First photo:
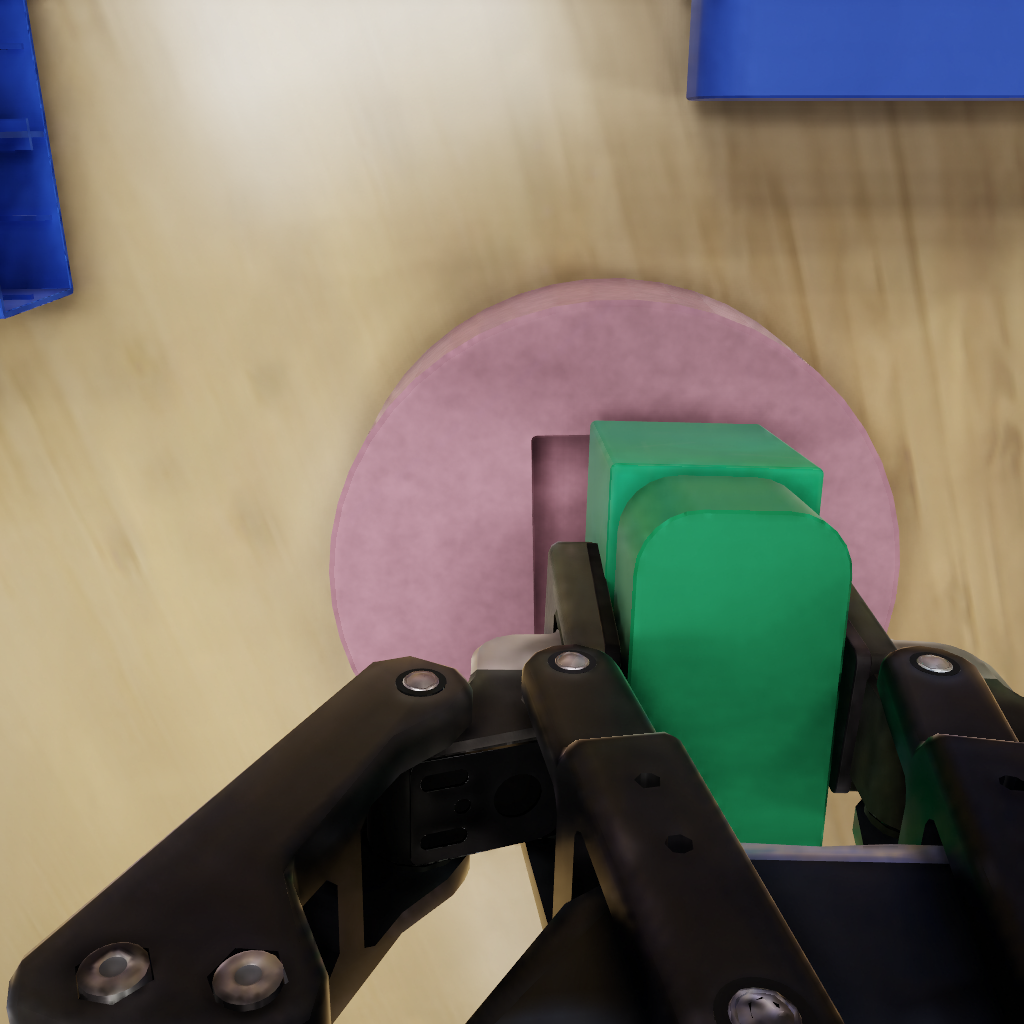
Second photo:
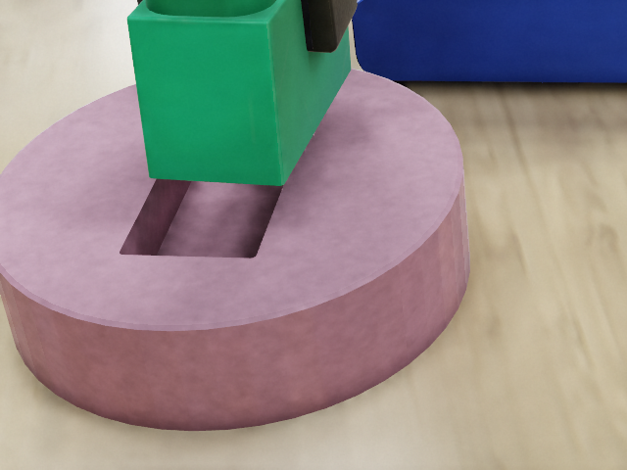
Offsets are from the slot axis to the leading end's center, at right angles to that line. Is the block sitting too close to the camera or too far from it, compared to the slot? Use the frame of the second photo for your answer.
Too far

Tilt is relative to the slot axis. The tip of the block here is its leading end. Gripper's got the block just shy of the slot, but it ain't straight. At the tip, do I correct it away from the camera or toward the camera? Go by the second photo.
Away

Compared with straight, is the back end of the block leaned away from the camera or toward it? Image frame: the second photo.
Away from the camera

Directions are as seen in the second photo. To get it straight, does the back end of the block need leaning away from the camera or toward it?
Toward the camera

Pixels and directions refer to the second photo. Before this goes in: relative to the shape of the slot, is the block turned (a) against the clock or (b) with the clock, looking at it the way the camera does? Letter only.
b

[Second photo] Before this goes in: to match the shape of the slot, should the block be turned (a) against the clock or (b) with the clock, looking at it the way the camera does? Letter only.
a

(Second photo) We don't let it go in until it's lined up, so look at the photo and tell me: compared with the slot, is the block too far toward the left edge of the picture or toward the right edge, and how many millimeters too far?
Toward the right edge, 10 mm

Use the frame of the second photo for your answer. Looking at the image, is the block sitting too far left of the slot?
No

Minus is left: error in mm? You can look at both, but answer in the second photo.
10 mm

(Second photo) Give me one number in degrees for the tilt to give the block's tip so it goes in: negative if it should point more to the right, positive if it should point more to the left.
-3°
